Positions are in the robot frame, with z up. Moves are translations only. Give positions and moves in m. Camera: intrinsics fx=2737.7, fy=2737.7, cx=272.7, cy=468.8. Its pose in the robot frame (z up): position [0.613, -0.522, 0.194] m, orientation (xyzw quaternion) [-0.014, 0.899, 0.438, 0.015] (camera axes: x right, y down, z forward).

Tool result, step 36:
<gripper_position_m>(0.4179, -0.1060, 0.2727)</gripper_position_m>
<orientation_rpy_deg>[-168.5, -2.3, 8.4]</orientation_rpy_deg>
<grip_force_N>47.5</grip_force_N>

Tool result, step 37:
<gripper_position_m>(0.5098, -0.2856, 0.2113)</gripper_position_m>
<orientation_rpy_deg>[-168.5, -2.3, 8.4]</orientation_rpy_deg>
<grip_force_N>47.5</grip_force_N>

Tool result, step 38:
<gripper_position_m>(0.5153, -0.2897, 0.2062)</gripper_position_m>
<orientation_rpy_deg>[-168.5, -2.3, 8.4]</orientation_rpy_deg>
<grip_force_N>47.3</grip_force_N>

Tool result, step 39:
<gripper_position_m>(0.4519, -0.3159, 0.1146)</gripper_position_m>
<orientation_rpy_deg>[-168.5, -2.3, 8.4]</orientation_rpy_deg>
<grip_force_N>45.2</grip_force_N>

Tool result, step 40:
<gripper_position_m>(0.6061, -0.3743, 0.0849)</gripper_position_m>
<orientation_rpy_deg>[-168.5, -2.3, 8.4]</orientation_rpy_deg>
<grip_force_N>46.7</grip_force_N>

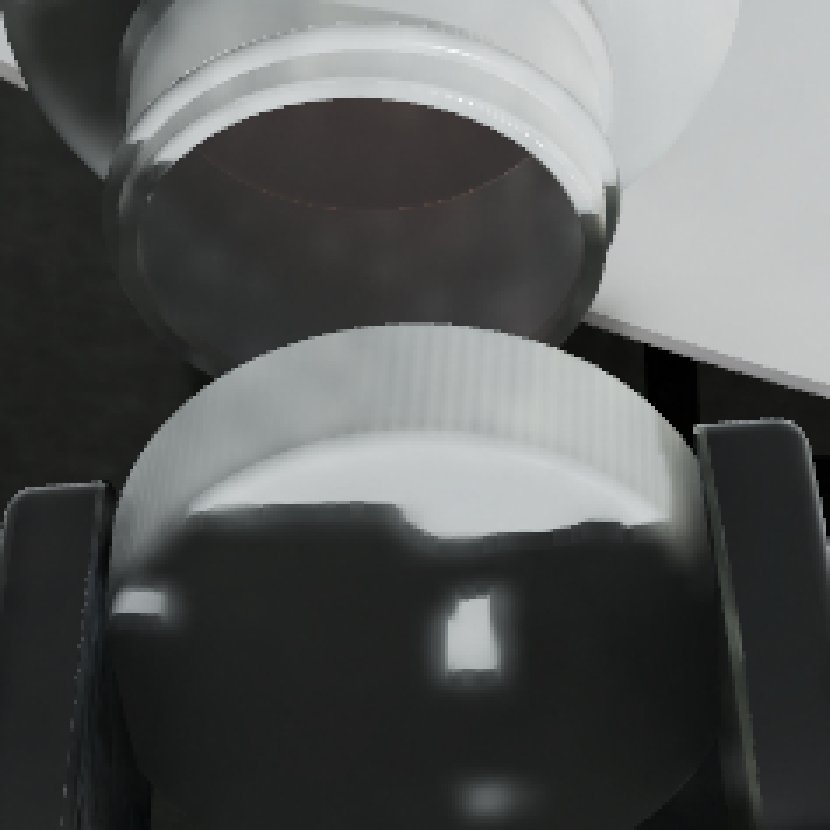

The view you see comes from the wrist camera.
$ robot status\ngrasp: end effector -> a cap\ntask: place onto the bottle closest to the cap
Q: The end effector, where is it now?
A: (0.6061, -0.3743, 0.0849)
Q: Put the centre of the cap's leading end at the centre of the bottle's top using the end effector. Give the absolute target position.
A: (0.6103, -0.3773, 0.0606)
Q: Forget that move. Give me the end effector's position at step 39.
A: (0.4519, -0.3159, 0.1146)
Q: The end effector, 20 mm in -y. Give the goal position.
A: (0.6061, -0.3943, 0.0849)
